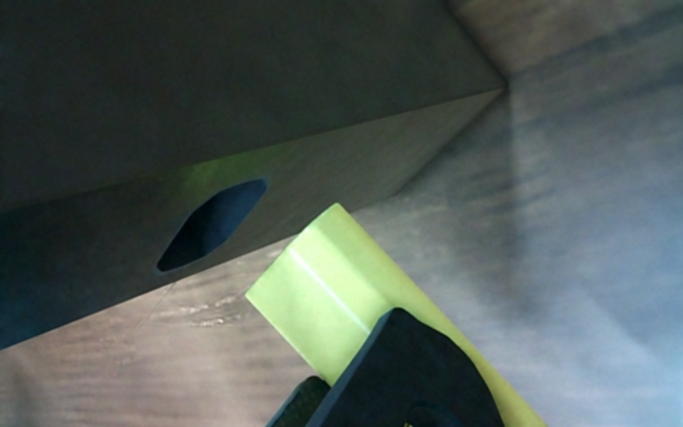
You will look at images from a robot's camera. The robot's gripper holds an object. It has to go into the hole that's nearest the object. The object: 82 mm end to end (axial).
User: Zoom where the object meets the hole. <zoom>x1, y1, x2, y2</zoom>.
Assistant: <zoom>70, 40, 450, 420</zoom>
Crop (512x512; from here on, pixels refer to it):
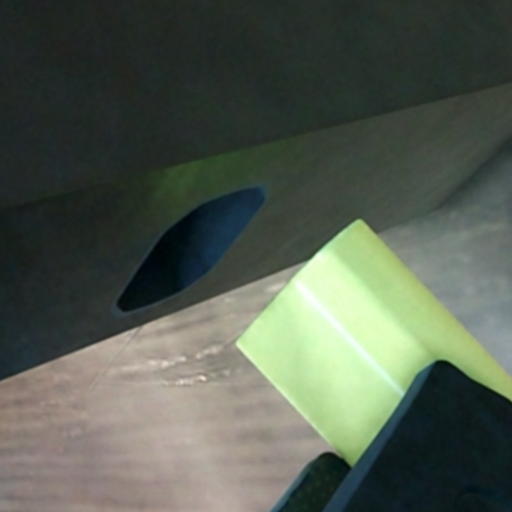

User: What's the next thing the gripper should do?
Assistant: Swing the object's rear end 10° left and 8° closer to the camera, pivoting on its leading end. Move the object 8.7 mm left and 0.9 mm farther from the camera. Then slide it straight in.

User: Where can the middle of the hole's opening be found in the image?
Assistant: [190, 252]

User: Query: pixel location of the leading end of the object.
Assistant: [295, 283]

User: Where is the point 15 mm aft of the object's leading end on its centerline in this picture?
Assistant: [380, 372]

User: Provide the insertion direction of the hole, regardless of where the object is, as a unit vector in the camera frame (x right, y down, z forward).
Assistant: [-0.55, -0.80, 0.22]

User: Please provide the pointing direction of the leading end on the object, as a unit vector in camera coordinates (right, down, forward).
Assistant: [-0.69, -0.72, 0.06]

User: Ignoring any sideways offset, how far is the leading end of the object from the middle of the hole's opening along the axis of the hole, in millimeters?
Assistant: 10.8 mm

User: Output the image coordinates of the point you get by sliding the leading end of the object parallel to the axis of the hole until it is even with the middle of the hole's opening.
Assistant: [248, 212]

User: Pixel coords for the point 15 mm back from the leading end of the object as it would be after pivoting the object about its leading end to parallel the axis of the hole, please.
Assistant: [363, 386]

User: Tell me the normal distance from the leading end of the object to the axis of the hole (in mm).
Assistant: 8.8 mm

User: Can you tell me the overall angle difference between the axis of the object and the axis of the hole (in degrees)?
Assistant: 13°
